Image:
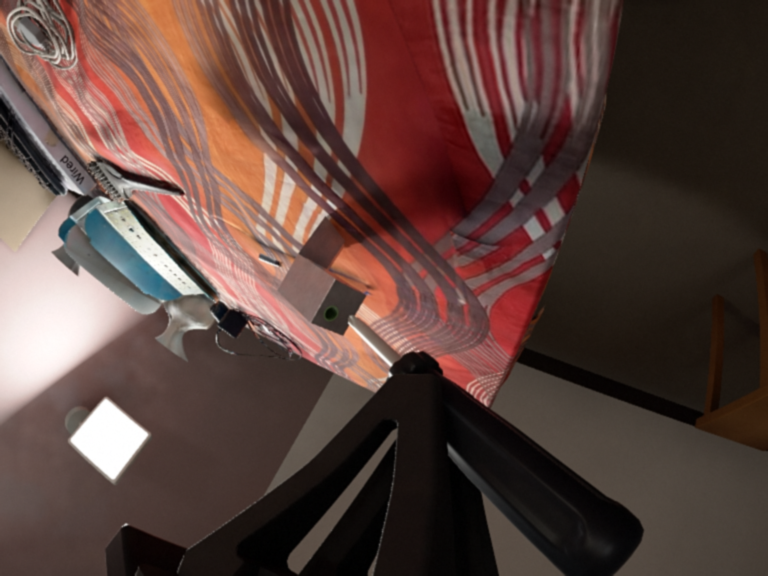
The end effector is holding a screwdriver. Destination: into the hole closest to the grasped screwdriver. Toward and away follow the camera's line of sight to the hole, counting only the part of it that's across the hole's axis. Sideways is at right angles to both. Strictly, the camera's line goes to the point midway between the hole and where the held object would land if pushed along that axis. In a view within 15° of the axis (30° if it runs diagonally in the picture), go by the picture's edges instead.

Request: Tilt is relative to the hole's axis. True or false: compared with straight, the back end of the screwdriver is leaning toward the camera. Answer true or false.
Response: true
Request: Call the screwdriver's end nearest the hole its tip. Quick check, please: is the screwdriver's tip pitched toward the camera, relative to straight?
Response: No
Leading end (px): (350, 316)
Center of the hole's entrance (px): (331, 313)
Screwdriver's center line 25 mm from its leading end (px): (378, 344)
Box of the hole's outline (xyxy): [325, 307, 337, 319]
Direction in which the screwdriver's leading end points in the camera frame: [-0.47, -0.32, 0.82]
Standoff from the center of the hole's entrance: 12.5 mm
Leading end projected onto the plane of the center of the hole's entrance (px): (334, 305)
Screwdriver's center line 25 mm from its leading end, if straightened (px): (386, 345)
